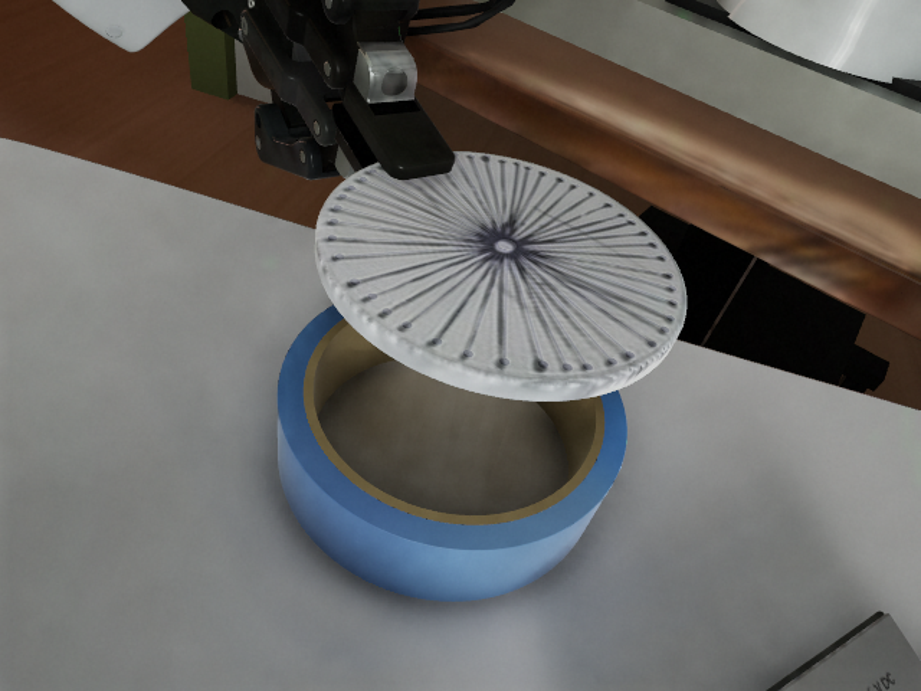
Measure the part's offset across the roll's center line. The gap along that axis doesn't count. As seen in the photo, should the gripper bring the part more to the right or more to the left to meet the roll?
It should bring it more to the left.
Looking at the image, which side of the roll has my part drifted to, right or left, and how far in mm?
Right, 2.0 mm
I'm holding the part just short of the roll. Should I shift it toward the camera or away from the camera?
I should shift it toward the camera.
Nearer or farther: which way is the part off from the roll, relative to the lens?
Farther
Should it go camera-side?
Yes.
